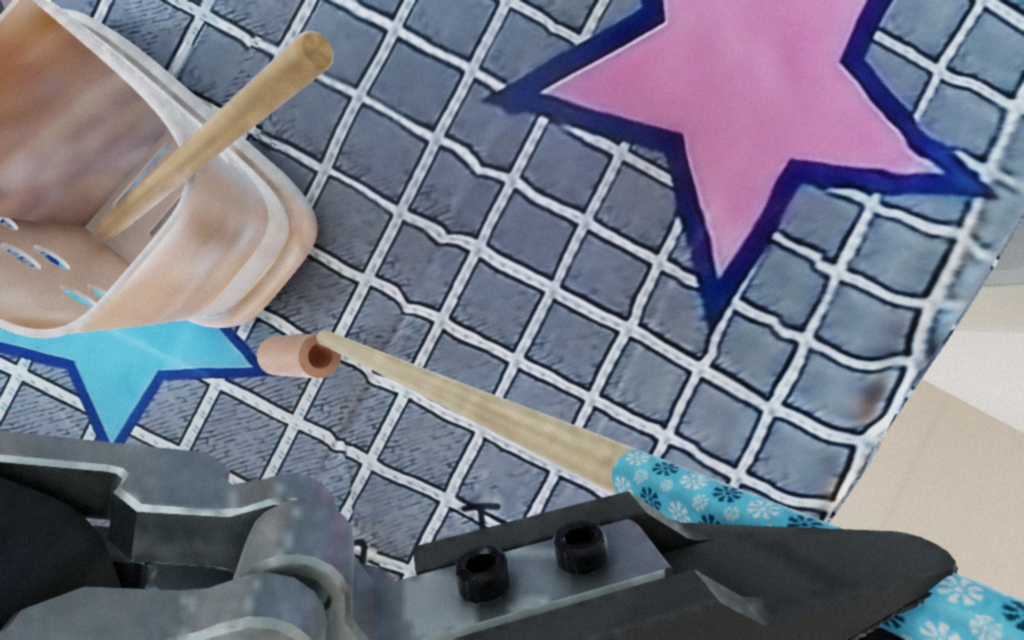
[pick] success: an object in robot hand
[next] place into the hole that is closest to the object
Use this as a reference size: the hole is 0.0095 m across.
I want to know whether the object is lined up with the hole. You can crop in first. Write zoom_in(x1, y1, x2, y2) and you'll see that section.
zoom_in(260, 290, 380, 410)
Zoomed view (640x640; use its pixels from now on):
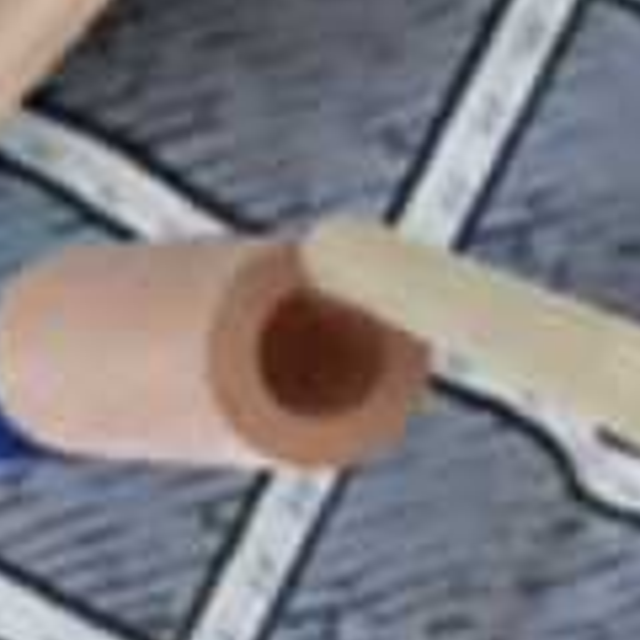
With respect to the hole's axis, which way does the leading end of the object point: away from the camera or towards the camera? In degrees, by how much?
4° away
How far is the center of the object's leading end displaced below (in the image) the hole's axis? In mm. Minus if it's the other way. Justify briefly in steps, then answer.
Leading end at [336, 251], hole at [322, 352]
Gap along the axis ≈ 0.9 mm
Pushed straight in, it lands at [331, 251]
Its miss has a component of 101.1 px up in the image
Scale that way ≈ 14.0 px/mm
Offset = 101.1 / 14.0 = 7.2 mm
Answer: -7.2
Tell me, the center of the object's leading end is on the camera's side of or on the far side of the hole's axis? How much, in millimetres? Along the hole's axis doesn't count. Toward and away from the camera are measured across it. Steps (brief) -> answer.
Leading end at [336, 251], hole at [322, 352]
Gap along the axis ≈ 0.9 mm
Pushed straight in, it lands at [331, 251]
Its miss has a component of 9.8 px away from the camera
Scale that way ≈ 13.5 px/mm
Offset = 9.8 / 13.5 = 0.7 mm
Answer: 0.7 mm to the far side
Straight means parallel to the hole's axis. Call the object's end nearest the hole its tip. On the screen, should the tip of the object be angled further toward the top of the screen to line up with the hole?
No
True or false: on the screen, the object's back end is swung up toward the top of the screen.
False
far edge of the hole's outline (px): [387, 350]
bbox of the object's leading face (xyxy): [297, 211, 375, 290]
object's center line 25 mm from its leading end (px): [465, 308]
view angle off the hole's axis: 23°
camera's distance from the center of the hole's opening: 24.5 cm
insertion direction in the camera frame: [-0.65, 0.04, 0.76]
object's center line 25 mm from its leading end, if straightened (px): [493, 243]
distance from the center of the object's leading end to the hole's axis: 7.3 mm
